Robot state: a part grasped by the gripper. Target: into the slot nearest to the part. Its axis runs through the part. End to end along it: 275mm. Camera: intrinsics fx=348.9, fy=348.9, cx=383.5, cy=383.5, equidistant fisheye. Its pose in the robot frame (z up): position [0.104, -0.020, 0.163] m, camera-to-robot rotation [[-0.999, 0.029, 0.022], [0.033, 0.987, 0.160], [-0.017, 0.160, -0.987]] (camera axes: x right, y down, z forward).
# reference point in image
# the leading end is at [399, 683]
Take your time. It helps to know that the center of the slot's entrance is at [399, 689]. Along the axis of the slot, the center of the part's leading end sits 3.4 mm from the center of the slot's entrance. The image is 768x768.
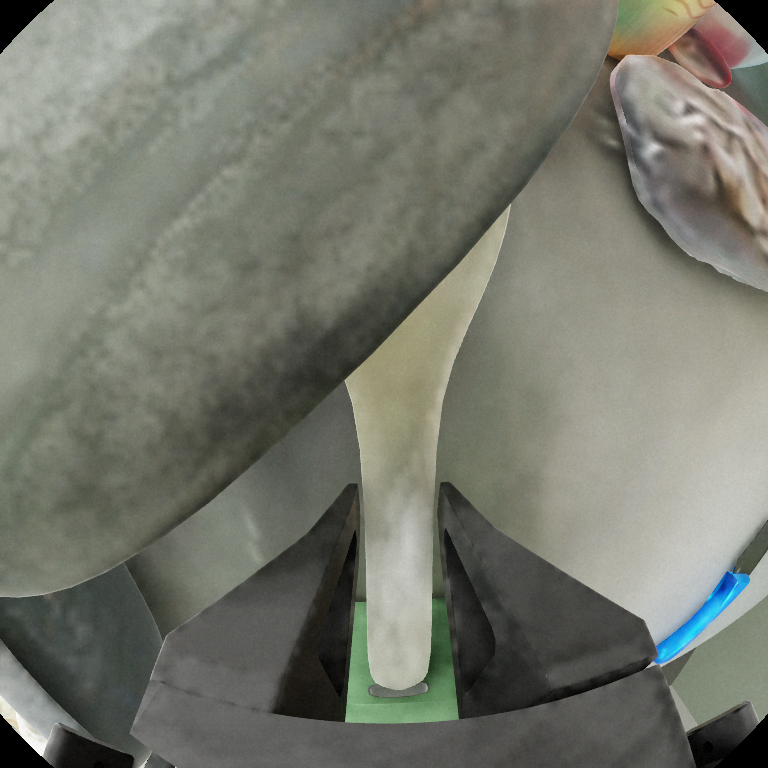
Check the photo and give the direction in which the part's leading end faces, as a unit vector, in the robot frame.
[0.01, 1.00, 0.01]
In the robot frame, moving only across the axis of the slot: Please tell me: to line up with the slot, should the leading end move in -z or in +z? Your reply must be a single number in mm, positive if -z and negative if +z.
-2
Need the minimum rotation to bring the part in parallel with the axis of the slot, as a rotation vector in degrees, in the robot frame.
[-1, 0, 0]
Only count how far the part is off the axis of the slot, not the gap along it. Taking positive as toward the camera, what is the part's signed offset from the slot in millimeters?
-2 mm
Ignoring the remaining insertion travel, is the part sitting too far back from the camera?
Yes.
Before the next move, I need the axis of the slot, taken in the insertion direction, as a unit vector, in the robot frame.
[0.00, 1.00, 0.00]
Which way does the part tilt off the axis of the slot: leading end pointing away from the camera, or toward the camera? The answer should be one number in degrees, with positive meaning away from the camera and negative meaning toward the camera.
-1
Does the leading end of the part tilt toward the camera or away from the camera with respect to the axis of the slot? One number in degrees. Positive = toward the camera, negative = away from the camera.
1
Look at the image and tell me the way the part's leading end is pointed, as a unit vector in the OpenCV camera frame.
[0.02, 0.99, 0.15]
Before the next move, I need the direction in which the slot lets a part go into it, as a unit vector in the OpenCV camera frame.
[0.03, 0.99, 0.16]
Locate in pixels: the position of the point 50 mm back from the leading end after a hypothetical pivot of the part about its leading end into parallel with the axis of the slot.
[398, 618]
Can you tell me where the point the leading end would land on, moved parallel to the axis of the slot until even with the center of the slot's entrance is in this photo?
[399, 686]
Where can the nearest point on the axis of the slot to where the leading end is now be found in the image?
[399, 686]
